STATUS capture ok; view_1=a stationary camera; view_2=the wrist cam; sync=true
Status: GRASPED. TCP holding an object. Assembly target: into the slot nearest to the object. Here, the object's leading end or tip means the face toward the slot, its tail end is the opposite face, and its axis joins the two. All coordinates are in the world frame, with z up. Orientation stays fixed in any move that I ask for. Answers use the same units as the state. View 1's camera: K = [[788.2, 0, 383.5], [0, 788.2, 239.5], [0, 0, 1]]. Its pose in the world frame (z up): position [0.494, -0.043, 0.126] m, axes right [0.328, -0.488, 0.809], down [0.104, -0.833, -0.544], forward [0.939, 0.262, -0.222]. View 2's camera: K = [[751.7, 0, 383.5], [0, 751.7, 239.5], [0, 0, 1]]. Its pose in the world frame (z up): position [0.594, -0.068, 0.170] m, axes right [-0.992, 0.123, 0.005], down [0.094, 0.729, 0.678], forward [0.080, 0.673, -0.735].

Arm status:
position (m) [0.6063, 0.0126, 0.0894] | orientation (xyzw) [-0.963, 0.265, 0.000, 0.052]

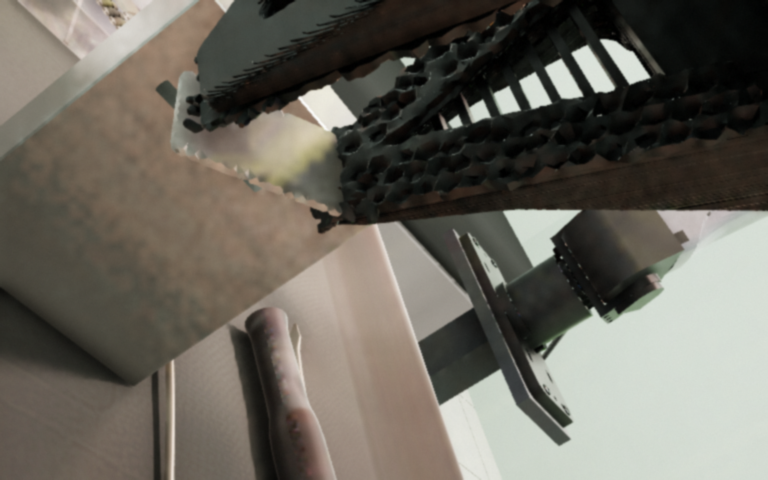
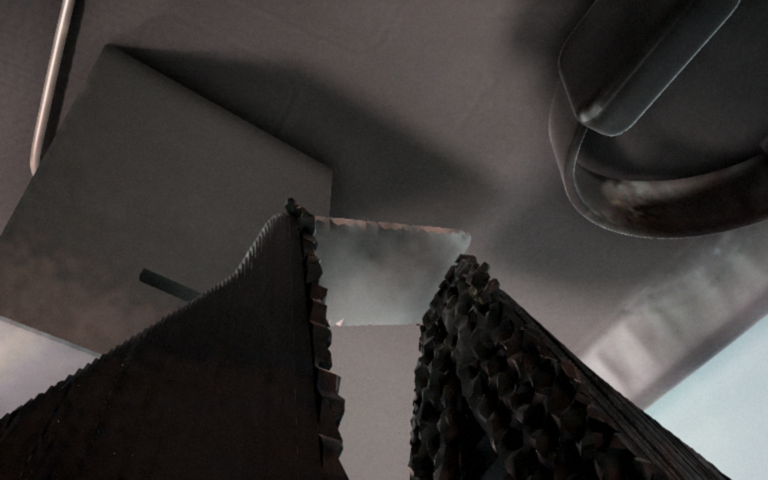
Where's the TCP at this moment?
[0.6063, 0.0126, 0.0894]

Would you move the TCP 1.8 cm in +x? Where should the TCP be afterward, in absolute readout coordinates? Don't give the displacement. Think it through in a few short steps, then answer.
Now at [0.6063, 0.0126, 0.0894]
Move by [0.0180, 0.0000, 0.0000]
x: 0.6063 + 0.0180 = 0.6243
y: 0.0126 + 0.0000 = 0.0126
z: 0.0894 + 0.0000 = 0.0894
=> [0.6243, 0.0126, 0.0894]

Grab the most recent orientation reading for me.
[-0.963, 0.265, 0.000, 0.052]
